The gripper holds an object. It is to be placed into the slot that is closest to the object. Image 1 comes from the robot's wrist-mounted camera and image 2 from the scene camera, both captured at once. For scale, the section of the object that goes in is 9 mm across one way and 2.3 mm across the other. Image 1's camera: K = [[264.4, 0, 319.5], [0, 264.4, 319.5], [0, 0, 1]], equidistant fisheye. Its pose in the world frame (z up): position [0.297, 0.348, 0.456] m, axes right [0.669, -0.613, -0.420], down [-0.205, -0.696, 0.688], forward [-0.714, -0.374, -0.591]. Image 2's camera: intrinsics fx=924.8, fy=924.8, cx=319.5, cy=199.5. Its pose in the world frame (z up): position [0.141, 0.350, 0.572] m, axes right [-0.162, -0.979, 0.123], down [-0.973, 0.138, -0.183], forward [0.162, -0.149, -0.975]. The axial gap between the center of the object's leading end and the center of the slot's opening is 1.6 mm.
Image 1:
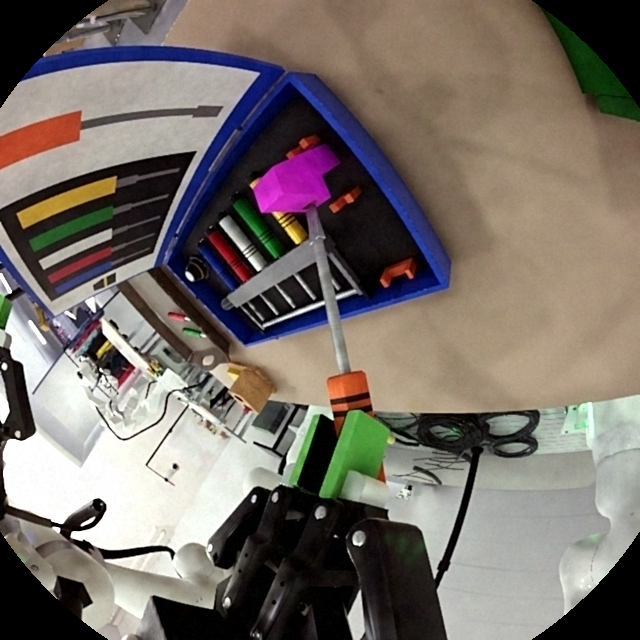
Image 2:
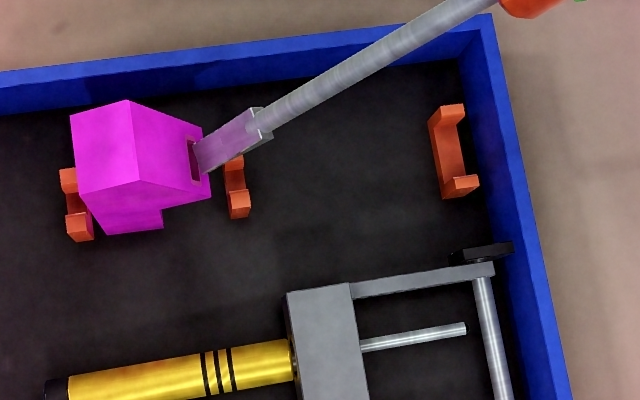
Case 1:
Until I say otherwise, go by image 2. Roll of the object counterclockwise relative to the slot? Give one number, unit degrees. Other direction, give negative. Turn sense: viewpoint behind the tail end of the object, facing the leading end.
7

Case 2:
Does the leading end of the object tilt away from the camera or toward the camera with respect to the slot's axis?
Away

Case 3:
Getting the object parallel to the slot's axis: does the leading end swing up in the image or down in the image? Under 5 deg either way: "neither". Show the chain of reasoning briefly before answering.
Leading end at (198,159)
50 mm back along its center line: (330,83)
If it were straight, that would be at (368,117)
The difference has a component of 41.0 px up in the image
At about 4.01 px/mm, that's 41.0 / 4.01 = 10.2 mm
Its tail end leans asin(10.2 / 50) = 12° that way, so its leading end points down in the image
Answer: Up

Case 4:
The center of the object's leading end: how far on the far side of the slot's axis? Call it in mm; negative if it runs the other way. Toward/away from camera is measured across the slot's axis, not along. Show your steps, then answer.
Image 2: leading end at (198,159), slot at (193,160)
Image 1: leading end at (310,207), slot at (310,205)
Let g be the gap along the axis, d the offset away from image 2's camera, and s the offset downward in image 2
s ≈ 0.2 mm
In image 2 it looks 1.3 mm out along the axis: 0.9 g + 0.44 d = 1.3
In image 1 it looks -0.4 mm across the axis (right is positive): 0.8 d - 0.6 s = -0.4
Solving: g = 1.6 mm, d = -0.4 mm
Answer: -0.4

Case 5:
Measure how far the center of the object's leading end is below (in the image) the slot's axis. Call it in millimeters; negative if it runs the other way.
0.2

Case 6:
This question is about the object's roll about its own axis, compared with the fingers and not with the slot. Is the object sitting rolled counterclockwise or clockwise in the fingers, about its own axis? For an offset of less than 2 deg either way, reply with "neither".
Counterclockwise
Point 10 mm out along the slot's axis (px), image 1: (315,219)
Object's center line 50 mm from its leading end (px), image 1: (325,279)
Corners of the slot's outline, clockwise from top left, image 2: (186,138), (194,141), (200,181), (192,179)
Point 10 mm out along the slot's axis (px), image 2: (225,152)
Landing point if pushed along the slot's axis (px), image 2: (193,161)
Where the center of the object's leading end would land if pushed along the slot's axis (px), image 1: (309,205)

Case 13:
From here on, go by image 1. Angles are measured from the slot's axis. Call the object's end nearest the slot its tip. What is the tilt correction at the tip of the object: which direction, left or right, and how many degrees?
Left, 7°

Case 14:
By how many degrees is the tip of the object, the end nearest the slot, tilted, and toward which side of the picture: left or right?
7° to the right
